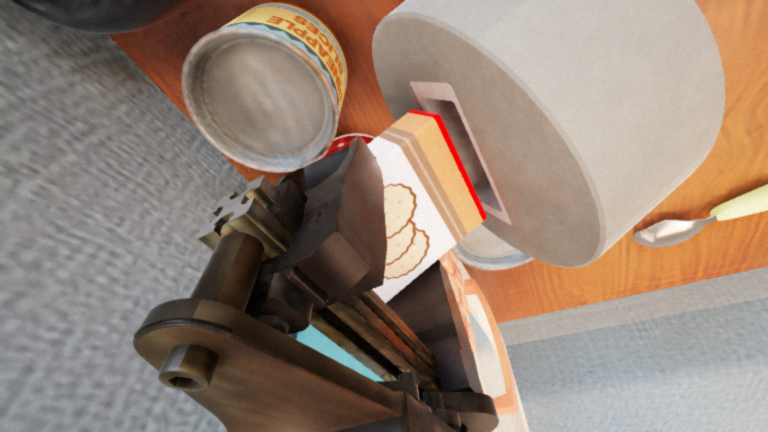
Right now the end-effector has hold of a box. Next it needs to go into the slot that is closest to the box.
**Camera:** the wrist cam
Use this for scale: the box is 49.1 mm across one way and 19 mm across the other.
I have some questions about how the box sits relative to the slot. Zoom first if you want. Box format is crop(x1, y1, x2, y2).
crop(320, 30, 530, 240)
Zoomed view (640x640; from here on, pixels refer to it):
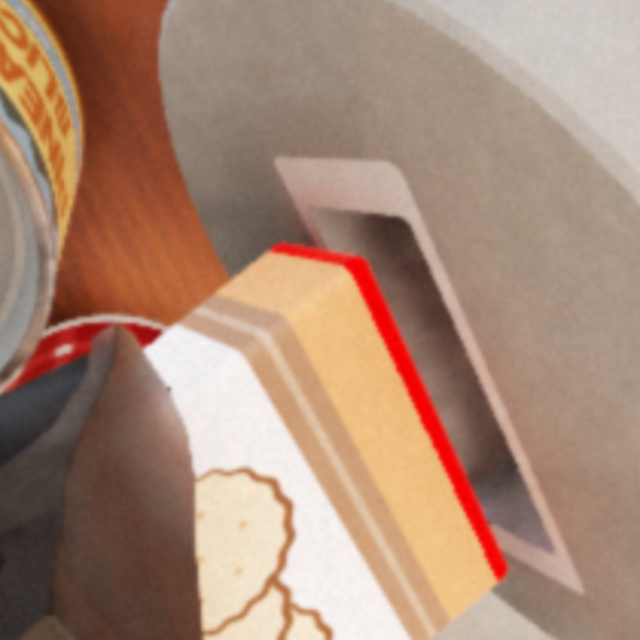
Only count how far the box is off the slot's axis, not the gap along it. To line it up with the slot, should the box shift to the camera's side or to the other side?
the camera's side
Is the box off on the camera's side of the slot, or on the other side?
the other side
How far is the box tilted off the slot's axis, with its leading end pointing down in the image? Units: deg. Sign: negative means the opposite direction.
1
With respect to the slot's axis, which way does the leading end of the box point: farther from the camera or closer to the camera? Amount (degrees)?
1° farther
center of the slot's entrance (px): [439, 391]
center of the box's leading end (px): [404, 412]
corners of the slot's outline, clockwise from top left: [300, 196], [408, 219], [562, 565], [459, 505]
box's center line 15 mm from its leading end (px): [308, 491]
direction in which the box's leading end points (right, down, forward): [0.77, -0.63, 0.07]
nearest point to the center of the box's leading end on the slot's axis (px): [420, 407]
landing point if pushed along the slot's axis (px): [421, 397]
